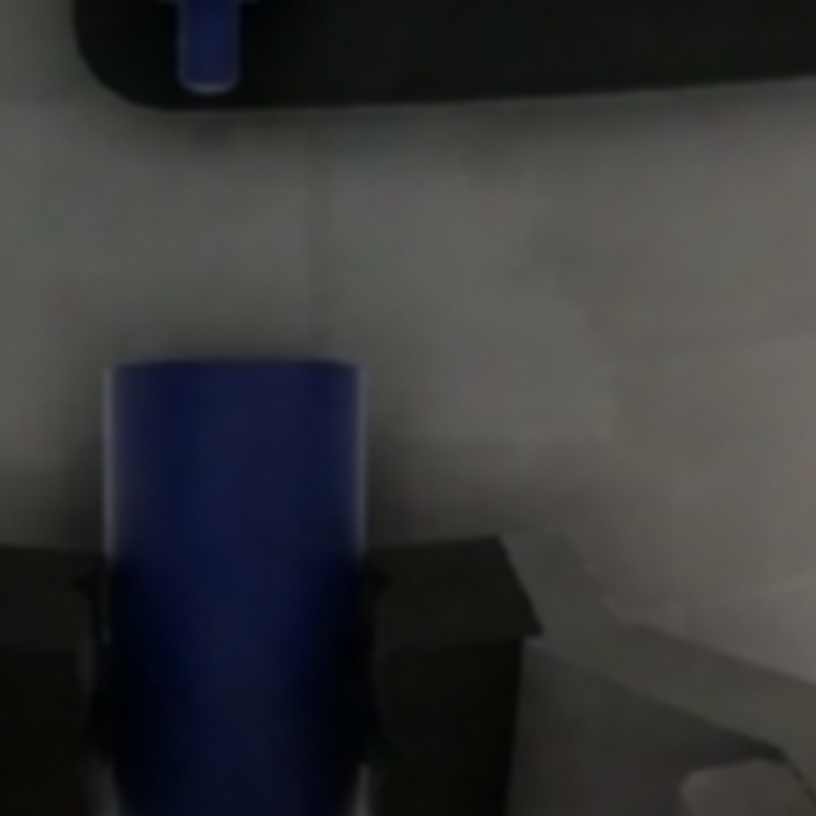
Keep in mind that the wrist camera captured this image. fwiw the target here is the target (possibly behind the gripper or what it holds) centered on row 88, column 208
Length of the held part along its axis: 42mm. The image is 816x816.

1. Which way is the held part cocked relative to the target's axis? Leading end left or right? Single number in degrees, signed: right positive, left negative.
0
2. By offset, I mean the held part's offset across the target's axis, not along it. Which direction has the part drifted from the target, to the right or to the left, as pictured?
It has drifted to the right.
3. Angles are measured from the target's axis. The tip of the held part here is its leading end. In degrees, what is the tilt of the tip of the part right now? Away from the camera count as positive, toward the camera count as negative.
+8°
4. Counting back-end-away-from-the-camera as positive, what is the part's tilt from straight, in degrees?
-8 degrees
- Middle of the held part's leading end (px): (234, 372)
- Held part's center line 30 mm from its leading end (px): (236, 764)
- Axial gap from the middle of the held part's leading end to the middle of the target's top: 21.8 mm
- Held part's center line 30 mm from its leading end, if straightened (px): (238, 749)
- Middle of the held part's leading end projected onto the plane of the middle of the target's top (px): (230, 87)
